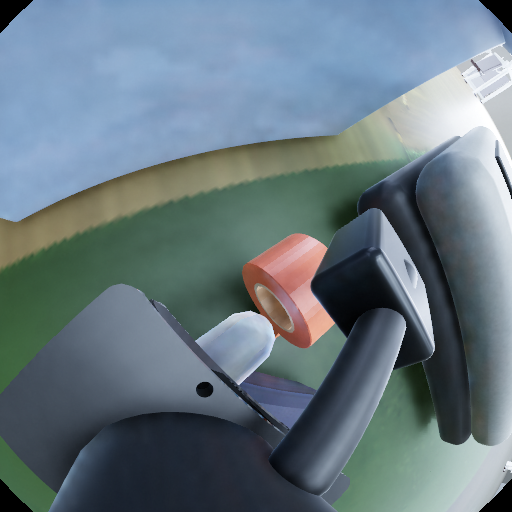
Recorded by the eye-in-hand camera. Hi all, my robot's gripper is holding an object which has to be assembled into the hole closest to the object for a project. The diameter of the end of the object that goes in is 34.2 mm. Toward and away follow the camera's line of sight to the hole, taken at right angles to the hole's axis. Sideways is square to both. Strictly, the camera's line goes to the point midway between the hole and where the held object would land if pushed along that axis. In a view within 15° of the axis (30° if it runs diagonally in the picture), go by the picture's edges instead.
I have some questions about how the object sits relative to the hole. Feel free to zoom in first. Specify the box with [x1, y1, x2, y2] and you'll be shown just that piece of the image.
[160, 230, 320, 390]
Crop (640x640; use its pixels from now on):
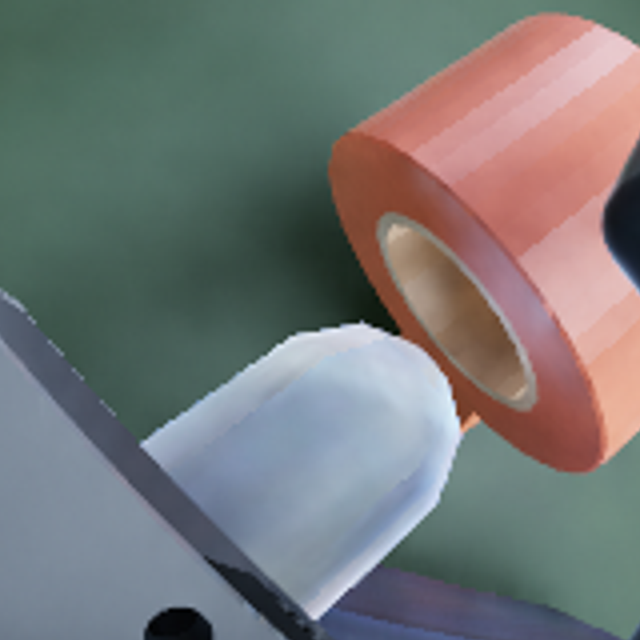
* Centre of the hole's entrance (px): (453, 314)
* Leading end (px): (427, 366)
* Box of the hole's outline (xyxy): [386, 226, 525, 398]
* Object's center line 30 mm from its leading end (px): (280, 488)
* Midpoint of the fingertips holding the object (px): (53, 624)
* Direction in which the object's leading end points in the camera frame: [0.75, -0.55, 0.37]
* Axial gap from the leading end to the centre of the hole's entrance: 9.5 mm
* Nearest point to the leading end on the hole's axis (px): (408, 348)
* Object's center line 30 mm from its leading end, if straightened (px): (273, 479)
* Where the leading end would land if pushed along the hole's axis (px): (472, 331)

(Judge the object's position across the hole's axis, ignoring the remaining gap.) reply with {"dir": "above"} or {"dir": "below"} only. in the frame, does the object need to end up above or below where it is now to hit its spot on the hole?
{"dir": "above"}

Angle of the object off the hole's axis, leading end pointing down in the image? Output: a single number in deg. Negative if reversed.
-3

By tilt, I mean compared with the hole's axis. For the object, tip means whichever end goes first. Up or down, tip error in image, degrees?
Up 3°
